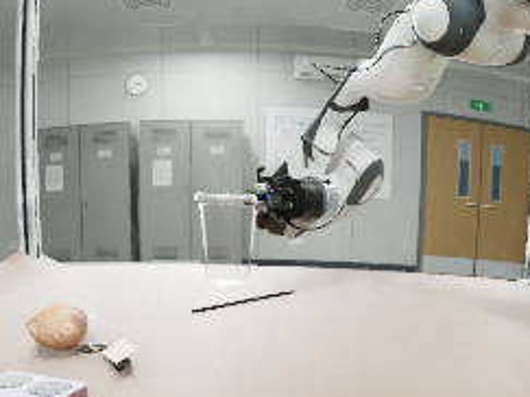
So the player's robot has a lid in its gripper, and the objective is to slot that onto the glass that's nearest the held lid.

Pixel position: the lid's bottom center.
(225, 200)

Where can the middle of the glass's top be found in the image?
(228, 203)

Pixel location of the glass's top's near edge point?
(228, 204)

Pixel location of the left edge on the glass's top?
(199, 203)

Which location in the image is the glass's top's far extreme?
(228, 203)

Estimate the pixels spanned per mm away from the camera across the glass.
0.0

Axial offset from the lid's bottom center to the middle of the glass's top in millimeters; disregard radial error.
Can't tell exactly at this size: probably 0 to 29 mm. A closer look would help.

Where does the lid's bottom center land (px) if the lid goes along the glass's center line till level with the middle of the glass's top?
(225, 203)

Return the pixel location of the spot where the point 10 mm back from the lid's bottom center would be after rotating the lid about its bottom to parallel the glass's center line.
(225, 194)
